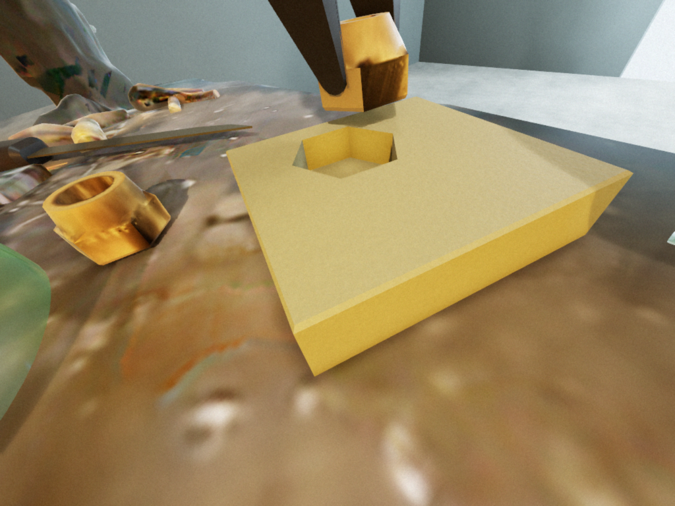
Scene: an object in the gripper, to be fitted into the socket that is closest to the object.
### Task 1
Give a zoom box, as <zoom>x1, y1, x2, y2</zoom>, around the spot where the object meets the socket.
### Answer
<zoom>220, 0, 460, 240</zoom>
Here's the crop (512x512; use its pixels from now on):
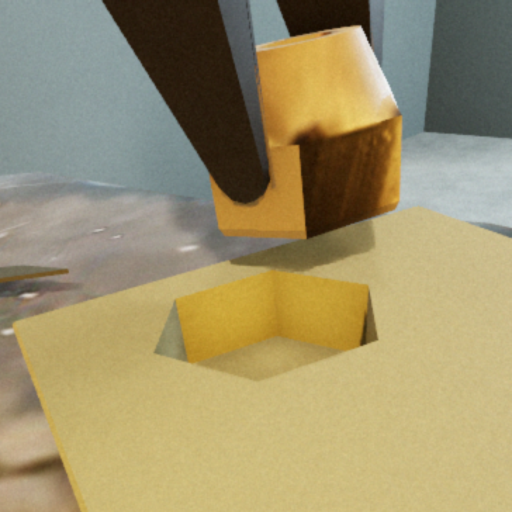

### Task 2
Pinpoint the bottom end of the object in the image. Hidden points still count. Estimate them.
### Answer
[308, 209]

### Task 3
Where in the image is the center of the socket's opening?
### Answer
[266, 317]

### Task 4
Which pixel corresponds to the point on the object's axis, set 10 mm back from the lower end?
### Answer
[301, 124]

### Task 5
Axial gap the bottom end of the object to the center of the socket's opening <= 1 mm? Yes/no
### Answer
No

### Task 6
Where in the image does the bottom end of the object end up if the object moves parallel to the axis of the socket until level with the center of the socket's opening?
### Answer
[310, 271]

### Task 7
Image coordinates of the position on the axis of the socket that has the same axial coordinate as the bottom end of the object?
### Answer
[260, 250]

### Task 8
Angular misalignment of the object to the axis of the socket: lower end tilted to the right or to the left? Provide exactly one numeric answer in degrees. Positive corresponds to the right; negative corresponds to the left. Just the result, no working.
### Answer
3

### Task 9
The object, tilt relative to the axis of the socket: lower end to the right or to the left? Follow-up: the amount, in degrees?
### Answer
3 deg right

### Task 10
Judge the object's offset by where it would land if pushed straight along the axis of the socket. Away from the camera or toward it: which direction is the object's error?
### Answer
Away from the camera.

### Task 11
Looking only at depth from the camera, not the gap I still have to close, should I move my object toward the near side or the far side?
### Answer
Toward the near side.

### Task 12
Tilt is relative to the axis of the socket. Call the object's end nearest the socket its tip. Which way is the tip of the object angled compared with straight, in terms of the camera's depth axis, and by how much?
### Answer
Toward the camera, 2°

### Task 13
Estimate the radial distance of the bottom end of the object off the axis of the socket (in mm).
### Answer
16
